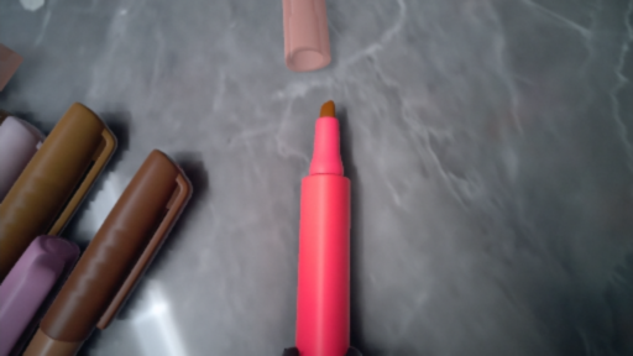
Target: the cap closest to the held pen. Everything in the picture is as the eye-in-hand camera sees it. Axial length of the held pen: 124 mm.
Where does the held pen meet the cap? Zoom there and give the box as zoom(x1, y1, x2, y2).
zoom(230, 30, 410, 210)
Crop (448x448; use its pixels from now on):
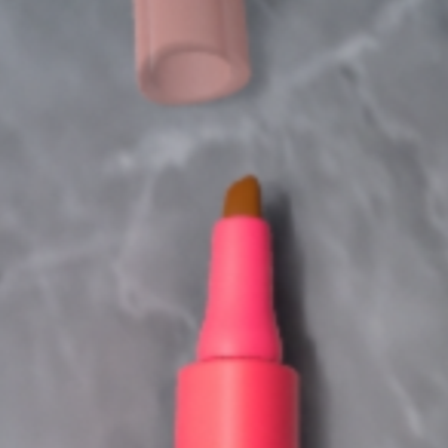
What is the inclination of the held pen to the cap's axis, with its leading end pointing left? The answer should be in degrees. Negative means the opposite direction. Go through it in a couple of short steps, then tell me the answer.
Leading end at (246, 174)
30 mm back along its center line: (241, 398)
If it were straight, that would be at (265, 397)
The difference has a component of 23.2 px left
At about 8.02 px/mm, that's 23.2 / 8.02 = 2.9 mm
Its tail end leans asin(2.9 / 30) = 6° that way, so its leading end points right
Answer: -6
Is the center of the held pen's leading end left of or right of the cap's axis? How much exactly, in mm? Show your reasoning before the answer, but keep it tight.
Leading end at (246, 174), cap at (191, 76)
Gap along the axis ≈ 14.9 mm
Pushed straight in, it lands at (238, 73)
Its miss has a component of 47.2 px right
Scale that way ≈ 7.35 px/mm
Offset = 47.2 / 7.35 = 6.4 mm
Answer: right, 6.4 mm
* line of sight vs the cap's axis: 58 deg
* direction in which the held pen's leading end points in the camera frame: [0.03, -0.98, 0.19]
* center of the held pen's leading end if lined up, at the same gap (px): (198, 177)
